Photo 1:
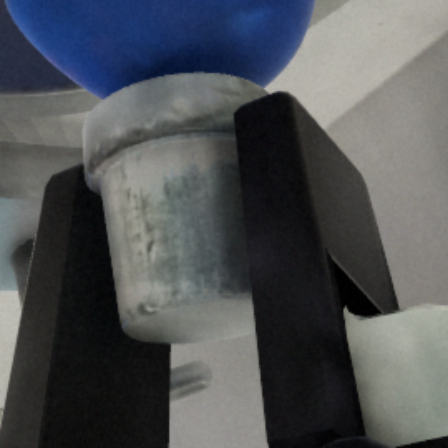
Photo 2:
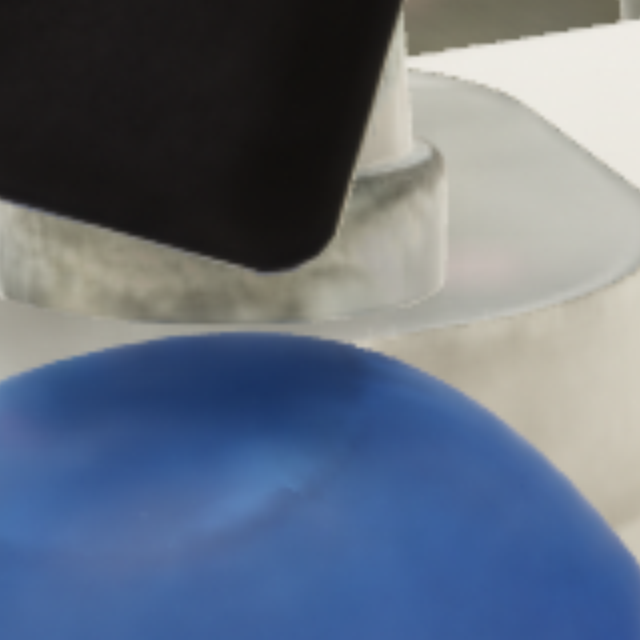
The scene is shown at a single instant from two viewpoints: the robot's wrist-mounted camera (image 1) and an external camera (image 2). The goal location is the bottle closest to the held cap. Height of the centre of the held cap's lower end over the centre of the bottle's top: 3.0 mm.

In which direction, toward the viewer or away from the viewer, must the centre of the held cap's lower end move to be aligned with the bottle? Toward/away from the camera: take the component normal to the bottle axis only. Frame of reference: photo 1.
toward
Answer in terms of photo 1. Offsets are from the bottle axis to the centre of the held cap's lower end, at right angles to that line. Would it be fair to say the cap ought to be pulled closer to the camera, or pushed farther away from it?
pulled
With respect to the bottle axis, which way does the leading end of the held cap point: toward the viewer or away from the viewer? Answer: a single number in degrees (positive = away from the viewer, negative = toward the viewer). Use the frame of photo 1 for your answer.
-1
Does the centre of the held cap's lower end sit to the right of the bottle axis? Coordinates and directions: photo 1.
no
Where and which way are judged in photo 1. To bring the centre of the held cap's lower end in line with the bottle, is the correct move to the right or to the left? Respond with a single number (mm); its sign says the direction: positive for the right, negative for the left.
3.8
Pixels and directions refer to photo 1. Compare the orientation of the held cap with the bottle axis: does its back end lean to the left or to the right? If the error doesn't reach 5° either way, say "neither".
left
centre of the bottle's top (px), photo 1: [198, 87]
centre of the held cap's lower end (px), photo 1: [179, 122]
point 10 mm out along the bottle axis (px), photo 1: [222, 155]
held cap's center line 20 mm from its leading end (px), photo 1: [201, 281]
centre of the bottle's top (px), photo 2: [215, 360]
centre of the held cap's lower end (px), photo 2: [210, 283]
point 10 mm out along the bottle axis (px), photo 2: [206, 185]
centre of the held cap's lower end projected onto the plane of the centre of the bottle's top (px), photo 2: [213, 335]
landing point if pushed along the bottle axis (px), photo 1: [173, 102]
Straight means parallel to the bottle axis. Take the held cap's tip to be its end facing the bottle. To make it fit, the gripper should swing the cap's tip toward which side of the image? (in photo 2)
Right
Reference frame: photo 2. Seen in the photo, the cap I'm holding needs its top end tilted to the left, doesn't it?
Yes
